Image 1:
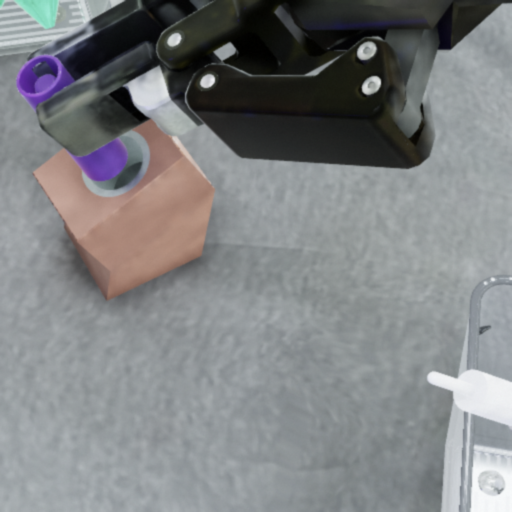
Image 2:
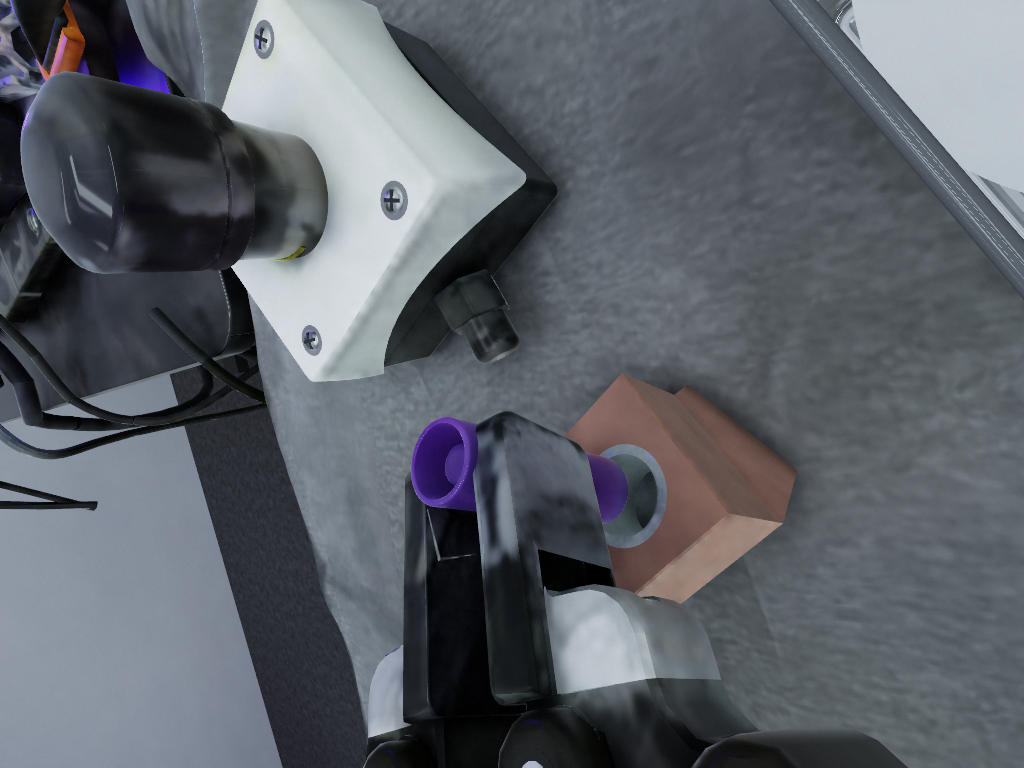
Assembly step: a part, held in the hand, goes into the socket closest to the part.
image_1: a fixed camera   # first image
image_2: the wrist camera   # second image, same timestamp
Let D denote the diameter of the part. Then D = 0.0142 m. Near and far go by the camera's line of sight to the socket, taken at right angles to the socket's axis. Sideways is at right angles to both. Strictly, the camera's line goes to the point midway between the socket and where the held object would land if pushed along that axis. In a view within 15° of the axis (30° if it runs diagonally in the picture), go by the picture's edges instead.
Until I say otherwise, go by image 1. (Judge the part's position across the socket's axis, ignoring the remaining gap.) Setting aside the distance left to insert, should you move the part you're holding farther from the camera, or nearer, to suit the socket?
Farther
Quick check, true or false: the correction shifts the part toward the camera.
False
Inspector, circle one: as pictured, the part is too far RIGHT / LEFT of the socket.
Left
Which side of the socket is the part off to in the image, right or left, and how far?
Left, 1.6 mm
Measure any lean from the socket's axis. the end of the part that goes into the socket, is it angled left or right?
left
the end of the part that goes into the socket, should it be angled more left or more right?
right
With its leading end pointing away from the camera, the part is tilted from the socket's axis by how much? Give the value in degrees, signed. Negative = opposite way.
-3
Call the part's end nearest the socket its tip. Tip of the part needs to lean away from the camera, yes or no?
Yes
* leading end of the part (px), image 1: (105, 160)
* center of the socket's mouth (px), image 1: (115, 162)
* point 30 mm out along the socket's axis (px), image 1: (69, 116)
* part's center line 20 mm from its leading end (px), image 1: (76, 124)
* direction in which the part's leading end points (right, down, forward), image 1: [0.34, 0.47, 0.81]
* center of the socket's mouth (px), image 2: (621, 494)
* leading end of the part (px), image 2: (599, 490)
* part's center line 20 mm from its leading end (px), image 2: (539, 479)
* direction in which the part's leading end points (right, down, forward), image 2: [0.67, 0.24, 0.70]
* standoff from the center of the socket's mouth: 5.3 mm
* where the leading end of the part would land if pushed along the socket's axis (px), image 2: (614, 493)
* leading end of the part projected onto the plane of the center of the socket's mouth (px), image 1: (113, 168)
